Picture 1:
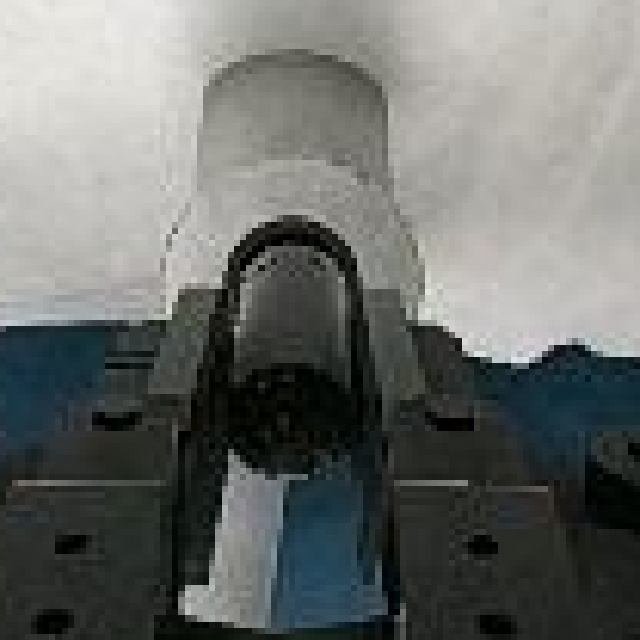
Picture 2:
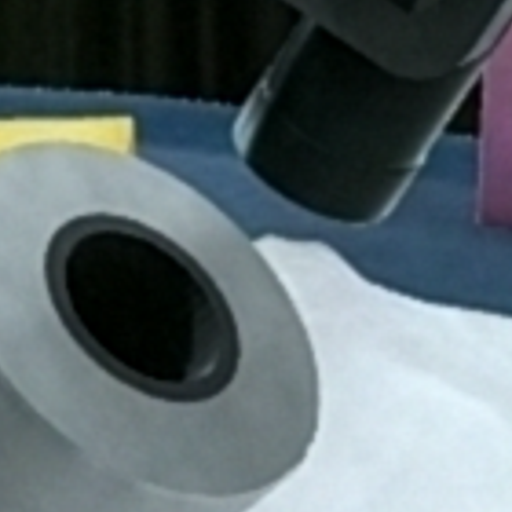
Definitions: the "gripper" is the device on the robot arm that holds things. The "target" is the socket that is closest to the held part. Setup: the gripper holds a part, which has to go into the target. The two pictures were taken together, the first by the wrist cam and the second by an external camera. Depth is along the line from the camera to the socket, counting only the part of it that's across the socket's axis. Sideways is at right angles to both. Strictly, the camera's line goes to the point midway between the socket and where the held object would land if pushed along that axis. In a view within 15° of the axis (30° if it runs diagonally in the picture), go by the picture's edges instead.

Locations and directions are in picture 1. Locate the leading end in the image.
(293, 294)
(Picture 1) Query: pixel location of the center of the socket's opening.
(291, 285)
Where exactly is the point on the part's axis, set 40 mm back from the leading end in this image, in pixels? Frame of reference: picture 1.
(289, 411)
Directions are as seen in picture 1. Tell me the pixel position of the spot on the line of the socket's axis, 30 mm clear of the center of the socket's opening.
(292, 315)
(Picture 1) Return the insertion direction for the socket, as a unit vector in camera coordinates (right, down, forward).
[-0.01, -0.02, 1.00]
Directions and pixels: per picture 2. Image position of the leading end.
(311, 167)
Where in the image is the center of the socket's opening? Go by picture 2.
(144, 304)
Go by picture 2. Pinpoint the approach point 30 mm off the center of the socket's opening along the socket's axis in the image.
(324, 114)
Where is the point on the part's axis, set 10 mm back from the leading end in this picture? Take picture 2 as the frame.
(366, 79)
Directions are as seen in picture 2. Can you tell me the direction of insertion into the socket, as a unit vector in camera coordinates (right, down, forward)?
[-0.45, 0.59, 0.67]
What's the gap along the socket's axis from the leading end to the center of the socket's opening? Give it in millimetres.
25 mm
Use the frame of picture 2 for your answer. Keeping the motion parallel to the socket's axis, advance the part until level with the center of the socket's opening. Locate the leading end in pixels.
(159, 322)
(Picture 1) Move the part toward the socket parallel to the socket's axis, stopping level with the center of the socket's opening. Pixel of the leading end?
(292, 271)
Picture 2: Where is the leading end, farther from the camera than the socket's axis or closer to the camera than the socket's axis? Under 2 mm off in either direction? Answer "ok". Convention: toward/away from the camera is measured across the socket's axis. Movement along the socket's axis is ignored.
ok
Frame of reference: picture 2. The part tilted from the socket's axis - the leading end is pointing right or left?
Right
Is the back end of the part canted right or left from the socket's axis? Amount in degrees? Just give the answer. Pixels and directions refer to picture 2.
Left, 11°
